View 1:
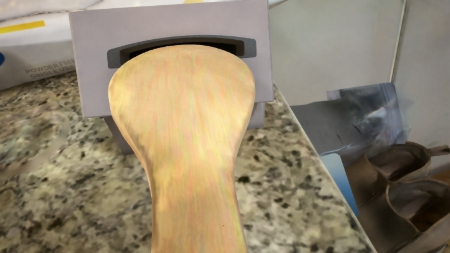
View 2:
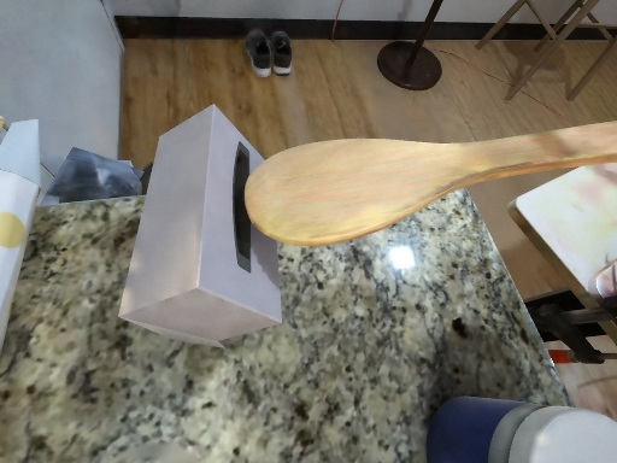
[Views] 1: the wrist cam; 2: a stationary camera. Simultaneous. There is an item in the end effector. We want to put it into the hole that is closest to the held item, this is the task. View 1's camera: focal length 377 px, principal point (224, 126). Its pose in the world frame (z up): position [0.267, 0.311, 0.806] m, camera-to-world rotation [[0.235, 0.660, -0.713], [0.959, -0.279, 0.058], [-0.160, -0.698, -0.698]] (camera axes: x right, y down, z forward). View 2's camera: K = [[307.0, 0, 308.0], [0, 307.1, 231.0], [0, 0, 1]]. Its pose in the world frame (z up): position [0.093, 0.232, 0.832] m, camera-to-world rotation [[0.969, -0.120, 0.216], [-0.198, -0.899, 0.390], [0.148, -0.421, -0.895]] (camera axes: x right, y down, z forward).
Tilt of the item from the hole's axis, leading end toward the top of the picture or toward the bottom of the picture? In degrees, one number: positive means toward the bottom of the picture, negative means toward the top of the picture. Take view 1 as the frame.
-23

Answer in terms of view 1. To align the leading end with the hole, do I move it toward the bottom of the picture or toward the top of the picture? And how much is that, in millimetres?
0.2 mm down

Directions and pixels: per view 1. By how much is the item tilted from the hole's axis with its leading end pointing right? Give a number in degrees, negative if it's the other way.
-2

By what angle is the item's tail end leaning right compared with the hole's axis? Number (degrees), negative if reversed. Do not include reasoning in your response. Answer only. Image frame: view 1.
+2
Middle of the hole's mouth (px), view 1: (182, 49)
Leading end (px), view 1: (178, 48)
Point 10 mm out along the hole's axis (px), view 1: (182, 48)
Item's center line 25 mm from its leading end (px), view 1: (180, 67)
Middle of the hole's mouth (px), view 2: (241, 196)
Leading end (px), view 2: (244, 198)
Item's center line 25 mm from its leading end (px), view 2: (296, 190)
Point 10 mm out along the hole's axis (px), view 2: (258, 189)
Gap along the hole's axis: 2.1 mm
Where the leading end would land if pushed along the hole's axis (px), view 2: (241, 199)
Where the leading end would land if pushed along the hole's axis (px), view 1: (179, 49)
